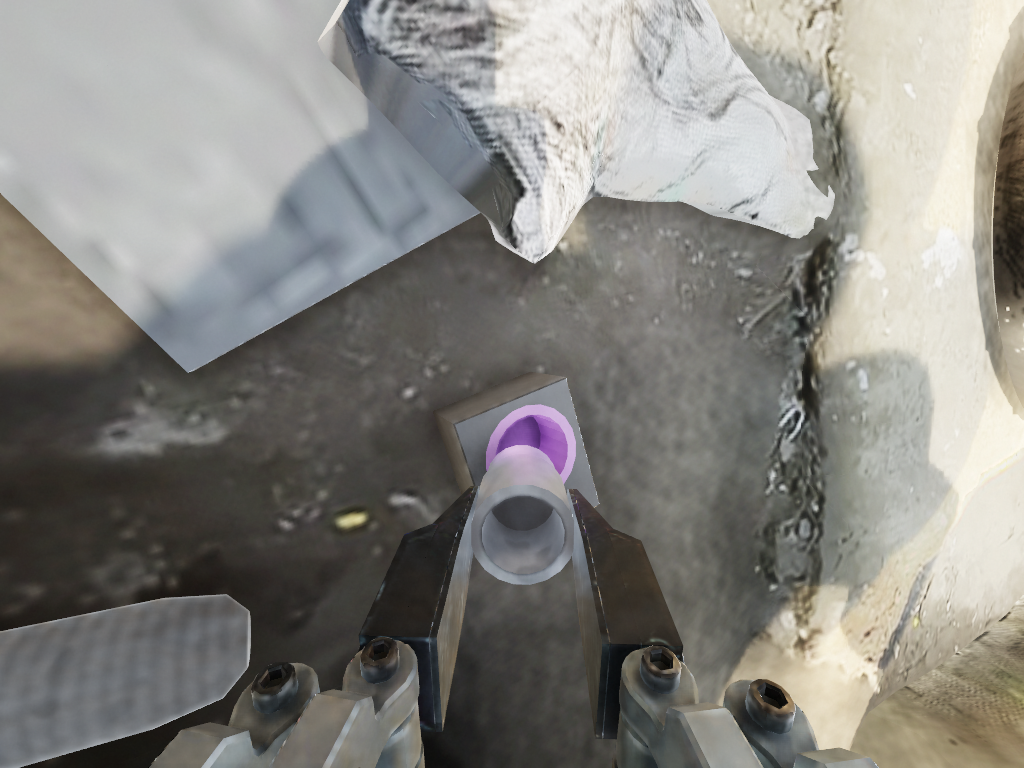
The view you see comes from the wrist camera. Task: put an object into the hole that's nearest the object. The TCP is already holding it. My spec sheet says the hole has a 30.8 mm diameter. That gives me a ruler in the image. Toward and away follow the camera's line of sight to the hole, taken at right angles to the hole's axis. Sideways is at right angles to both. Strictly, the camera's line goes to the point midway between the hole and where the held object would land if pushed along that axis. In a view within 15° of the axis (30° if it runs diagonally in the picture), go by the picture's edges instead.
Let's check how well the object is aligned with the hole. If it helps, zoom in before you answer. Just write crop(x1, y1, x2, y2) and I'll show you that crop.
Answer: crop(280, 360, 600, 680)
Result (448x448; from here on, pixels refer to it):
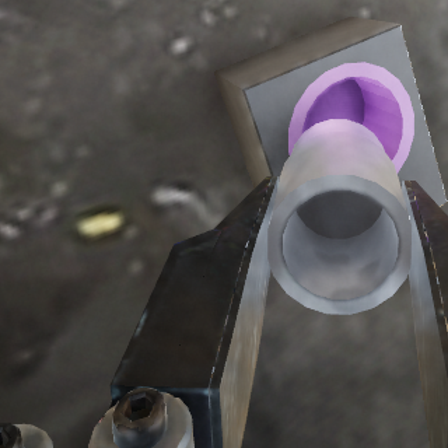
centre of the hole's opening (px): (354, 132)
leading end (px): (338, 165)
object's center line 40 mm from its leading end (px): (340, 245)
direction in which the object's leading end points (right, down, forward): [0.01, -0.14, 0.99]
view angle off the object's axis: 20°
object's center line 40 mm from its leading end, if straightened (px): (432, 229)
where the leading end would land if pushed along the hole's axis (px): (316, 151)
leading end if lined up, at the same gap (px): (378, 145)
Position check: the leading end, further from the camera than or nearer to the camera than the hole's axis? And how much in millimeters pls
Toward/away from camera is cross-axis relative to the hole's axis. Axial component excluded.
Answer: nearer, 7.1 mm
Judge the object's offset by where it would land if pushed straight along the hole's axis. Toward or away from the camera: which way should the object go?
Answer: Away from the camera
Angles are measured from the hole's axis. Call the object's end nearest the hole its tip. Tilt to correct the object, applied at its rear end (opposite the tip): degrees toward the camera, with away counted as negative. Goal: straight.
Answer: -20°
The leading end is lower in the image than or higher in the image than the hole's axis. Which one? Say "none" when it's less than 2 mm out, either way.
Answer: lower
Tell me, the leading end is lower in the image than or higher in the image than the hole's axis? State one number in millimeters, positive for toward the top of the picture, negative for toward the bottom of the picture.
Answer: -9.4
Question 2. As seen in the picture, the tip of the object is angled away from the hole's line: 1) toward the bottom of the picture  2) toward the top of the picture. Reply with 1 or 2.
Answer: 2
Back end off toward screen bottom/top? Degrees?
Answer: Toward screen bottom, 16°
